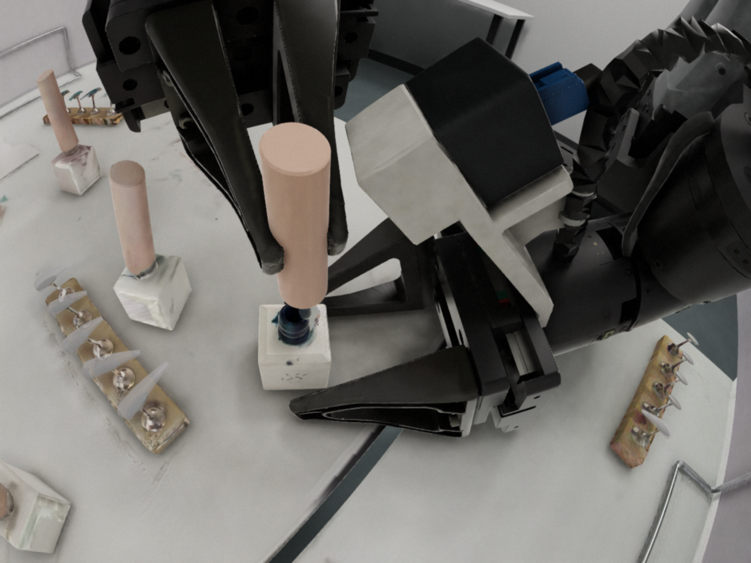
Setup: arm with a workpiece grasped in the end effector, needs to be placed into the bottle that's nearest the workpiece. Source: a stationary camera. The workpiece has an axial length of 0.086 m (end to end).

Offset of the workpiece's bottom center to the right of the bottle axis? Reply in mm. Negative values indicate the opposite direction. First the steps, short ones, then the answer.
Bottom at (305, 315), bottle at (293, 313)
Gap along the axis ≈ 3.3 mm
Pushed straight in, it lands at (305, 319)
Its miss has a component of 11.8 px to the right
Scale that way ≈ 2.58 px/mm
Offset = 11.8 / 2.58 = 4.6 mm
=> +4.6
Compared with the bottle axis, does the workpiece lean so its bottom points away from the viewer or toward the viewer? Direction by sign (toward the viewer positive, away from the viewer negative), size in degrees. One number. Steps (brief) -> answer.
If it were straight, the workpiece would be seen about 34° from end-on
It's seen about 21° from end-on
Its tail end leans 34 - 21 = 13° toward the viewer, so its bottom points away from the viewer
=> -13
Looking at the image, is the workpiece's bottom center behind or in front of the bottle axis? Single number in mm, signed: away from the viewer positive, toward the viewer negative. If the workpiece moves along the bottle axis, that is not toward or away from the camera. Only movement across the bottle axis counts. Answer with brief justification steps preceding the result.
Bottom at (305, 315), bottle at (293, 313)
Gap along the axis ≈ 3.3 mm
Pushed straight in, it lands at (305, 319)
Its miss has a component of 5.8 px toward the viewer
Scale that way ≈ 2.16 px/mm
Offset = 5.8 / 2.16 = 2.7 mm
=> -2.7
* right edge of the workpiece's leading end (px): (311, 315)
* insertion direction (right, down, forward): [-0.18, 0.63, 0.76]
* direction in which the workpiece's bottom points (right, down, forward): [-0.14, 0.44, 0.89]
